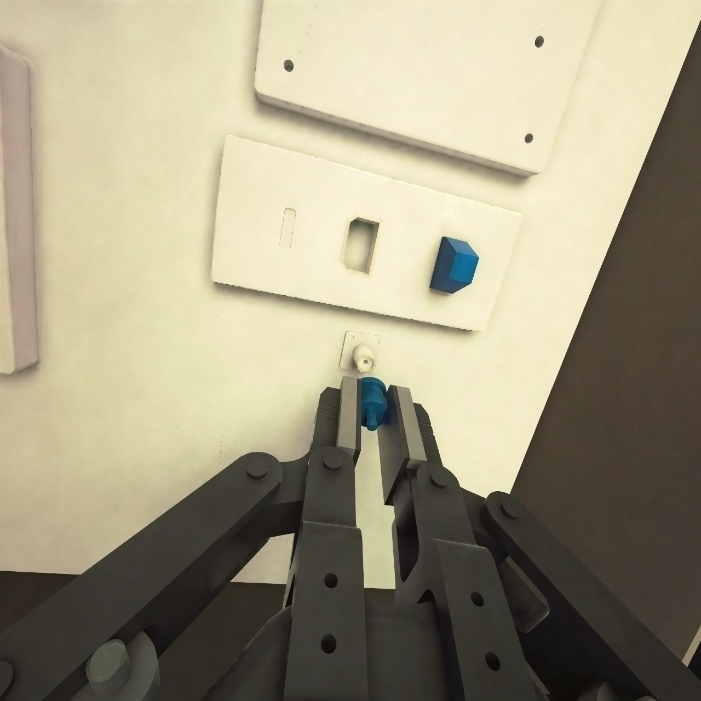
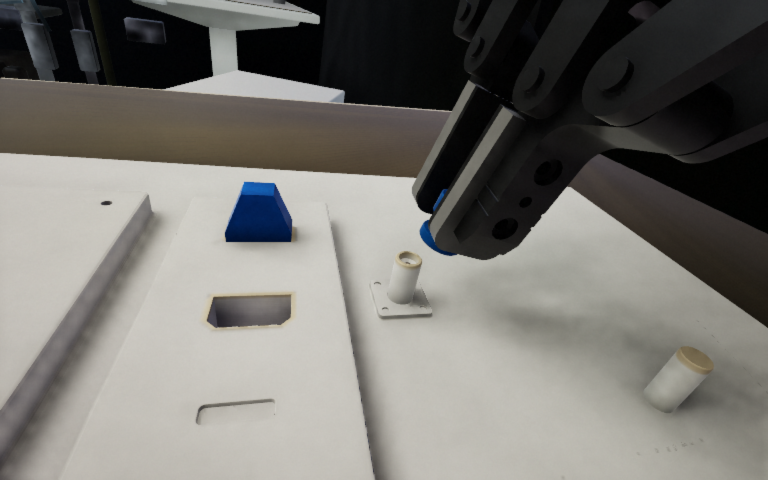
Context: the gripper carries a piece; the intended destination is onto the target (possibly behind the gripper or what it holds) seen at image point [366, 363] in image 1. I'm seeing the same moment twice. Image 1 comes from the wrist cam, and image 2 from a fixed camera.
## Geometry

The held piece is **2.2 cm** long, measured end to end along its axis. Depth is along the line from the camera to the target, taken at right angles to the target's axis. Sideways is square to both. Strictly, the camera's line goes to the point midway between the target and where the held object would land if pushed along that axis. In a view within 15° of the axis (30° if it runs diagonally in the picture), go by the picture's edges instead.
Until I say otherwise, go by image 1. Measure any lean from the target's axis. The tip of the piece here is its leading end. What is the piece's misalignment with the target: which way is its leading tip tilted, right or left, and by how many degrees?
Right, 11 degrees
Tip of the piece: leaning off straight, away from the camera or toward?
Toward
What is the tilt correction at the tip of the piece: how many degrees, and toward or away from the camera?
9° away from the camera
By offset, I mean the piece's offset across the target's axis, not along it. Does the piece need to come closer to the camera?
Yes.
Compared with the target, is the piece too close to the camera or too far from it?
Too far
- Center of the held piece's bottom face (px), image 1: (368, 390)
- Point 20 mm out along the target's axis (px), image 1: (375, 382)
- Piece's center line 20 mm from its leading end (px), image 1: (371, 424)
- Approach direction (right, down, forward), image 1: [-0.12, -0.30, 0.95]
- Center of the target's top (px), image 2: (408, 258)
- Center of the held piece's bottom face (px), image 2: (438, 241)
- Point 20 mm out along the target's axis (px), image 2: (422, 198)
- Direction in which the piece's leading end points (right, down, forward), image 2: [-0.39, 0.77, 0.51]
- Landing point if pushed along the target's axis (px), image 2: (435, 253)
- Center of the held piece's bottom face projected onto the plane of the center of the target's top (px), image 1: (367, 385)
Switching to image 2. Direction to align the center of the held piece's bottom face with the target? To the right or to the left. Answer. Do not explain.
Left
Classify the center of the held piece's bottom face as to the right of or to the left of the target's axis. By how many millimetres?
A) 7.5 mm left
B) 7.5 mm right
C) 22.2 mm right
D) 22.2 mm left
B
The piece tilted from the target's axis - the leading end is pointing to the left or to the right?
Left
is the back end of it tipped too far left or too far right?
right
